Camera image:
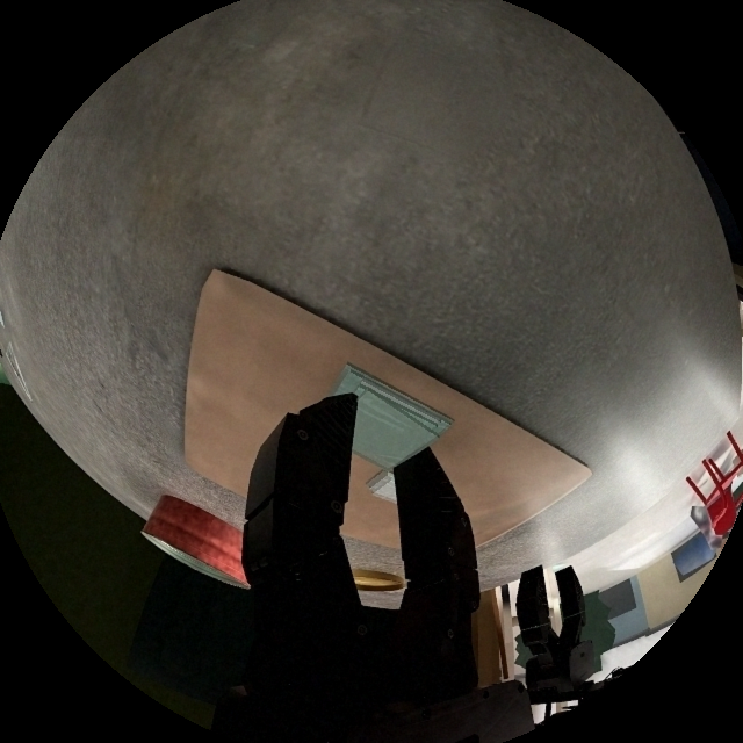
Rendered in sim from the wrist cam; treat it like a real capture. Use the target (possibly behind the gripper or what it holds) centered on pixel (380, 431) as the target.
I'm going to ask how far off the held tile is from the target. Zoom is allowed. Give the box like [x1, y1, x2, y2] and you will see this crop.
[210, 280, 430, 500]
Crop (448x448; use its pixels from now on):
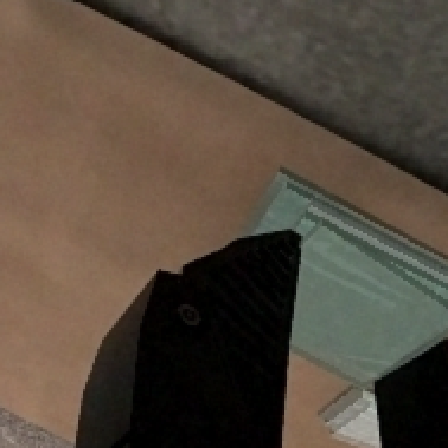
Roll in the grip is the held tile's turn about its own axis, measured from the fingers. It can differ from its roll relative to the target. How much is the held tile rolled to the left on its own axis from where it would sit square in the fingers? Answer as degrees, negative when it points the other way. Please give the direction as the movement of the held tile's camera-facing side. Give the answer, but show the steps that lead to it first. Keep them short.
Across its leading end, its midline runs from (272, 266) to (412, 351)
Square in the fingers, that would run from (274, 264) to (410, 353)
So it's rolled about 2° to the left
Final answer: 2
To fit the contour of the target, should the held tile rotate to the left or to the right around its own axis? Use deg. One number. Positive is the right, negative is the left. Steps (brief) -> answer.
Across its leading end, its midline runs from (272, 266) to (412, 351)
Matched to the target, that would run from (266, 273) to (419, 346)
So it's rolled about 7° to the right
Final answer: -7
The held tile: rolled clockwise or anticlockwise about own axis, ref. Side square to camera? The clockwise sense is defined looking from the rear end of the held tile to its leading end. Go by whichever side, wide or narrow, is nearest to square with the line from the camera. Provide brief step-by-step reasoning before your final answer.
Across its leading end, its midline runs from (272, 266) to (412, 351)
Square to the camera, that would run from (257, 302) to (436, 321)
So it's rolled about 35° clockwise
Final answer: clockwise
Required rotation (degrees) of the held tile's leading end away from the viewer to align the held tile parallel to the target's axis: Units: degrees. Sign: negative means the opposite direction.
0
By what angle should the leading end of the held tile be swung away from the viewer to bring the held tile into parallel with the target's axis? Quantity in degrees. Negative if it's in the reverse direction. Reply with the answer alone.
0
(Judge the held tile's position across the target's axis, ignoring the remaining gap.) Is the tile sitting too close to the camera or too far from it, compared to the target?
Too close
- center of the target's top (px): (347, 307)
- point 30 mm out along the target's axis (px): (339, 389)
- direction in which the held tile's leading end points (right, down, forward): [0.10, -0.55, 0.83]
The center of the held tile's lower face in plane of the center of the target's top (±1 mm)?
no
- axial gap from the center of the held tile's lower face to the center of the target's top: 8.2 mm
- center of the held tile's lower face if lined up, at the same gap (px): (345, 327)
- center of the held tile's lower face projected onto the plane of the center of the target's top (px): (349, 292)
